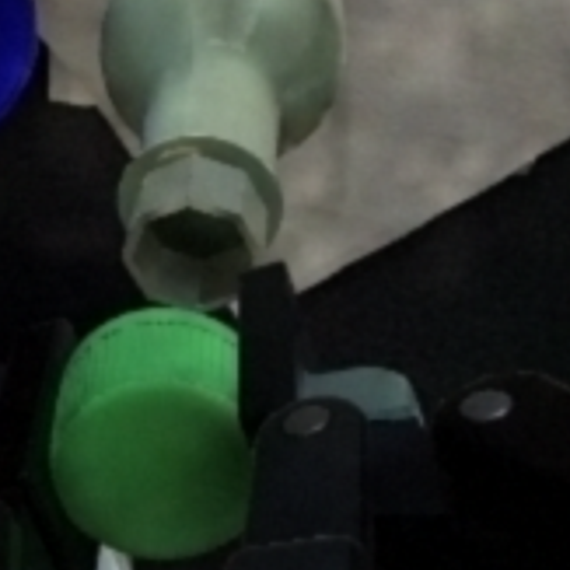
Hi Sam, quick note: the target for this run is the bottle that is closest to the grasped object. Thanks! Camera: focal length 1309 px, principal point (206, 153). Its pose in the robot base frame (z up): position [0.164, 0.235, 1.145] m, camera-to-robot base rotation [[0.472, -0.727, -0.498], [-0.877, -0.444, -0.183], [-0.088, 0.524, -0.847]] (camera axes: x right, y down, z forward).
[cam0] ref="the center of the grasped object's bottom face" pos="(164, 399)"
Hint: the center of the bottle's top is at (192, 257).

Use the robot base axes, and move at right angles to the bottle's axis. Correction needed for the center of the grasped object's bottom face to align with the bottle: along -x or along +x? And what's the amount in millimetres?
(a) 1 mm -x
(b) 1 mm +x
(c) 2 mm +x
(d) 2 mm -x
d

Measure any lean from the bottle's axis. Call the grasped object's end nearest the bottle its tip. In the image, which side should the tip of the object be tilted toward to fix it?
Right

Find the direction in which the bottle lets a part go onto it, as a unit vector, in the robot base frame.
[0.00, 0.00, -1.00]

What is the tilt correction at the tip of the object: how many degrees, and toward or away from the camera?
10.9° toward the camera

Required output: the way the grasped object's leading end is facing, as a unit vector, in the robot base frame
[-0.20, 0.00, -0.98]

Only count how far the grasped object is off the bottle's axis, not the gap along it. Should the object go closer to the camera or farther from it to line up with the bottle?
Farther

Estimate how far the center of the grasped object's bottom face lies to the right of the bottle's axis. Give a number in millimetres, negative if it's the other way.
-1

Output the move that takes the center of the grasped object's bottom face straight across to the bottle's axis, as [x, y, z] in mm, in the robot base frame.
[-2.2, -1.5, 0.0]

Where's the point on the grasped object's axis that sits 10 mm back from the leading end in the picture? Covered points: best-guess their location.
(162, 445)

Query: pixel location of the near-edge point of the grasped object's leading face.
(178, 308)

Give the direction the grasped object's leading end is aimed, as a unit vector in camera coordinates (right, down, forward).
[-0.01, -0.37, 0.93]

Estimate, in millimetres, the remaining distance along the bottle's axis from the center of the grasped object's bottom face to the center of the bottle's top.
34 mm

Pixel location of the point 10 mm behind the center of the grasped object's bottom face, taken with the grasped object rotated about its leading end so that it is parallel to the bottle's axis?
(154, 456)

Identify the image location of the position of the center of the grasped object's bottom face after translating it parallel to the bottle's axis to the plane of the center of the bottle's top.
(190, 242)
